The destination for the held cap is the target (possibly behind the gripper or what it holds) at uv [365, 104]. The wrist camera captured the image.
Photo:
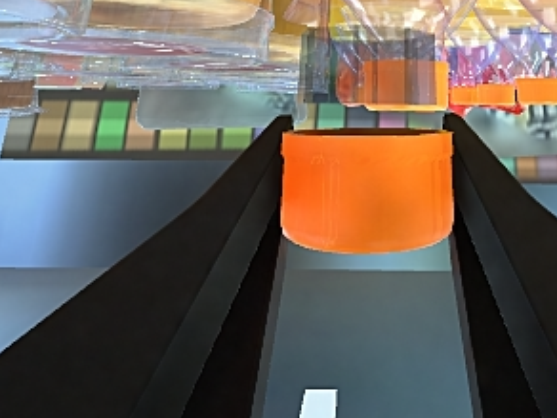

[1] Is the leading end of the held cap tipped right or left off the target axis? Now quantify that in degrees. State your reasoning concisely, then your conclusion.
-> Leading end at [367, 131]
10 mm back along its center line: [367, 193]
If it were straight, that would be at [366, 193]
The difference has a component of 0.9 px right
At about 5.57 px/mm, that's 0.9 / 5.57 = 0.2 mm
Its rear end leans asin(0.2 / 10) = 1° that way, so its leading end points left
Answer: 1° left
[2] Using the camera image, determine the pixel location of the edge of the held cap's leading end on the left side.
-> [282, 132]
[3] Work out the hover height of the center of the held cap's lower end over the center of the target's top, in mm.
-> 4.7
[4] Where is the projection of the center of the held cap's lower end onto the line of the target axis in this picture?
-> [365, 132]
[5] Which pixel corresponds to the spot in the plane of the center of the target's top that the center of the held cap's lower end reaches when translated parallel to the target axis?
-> [368, 104]
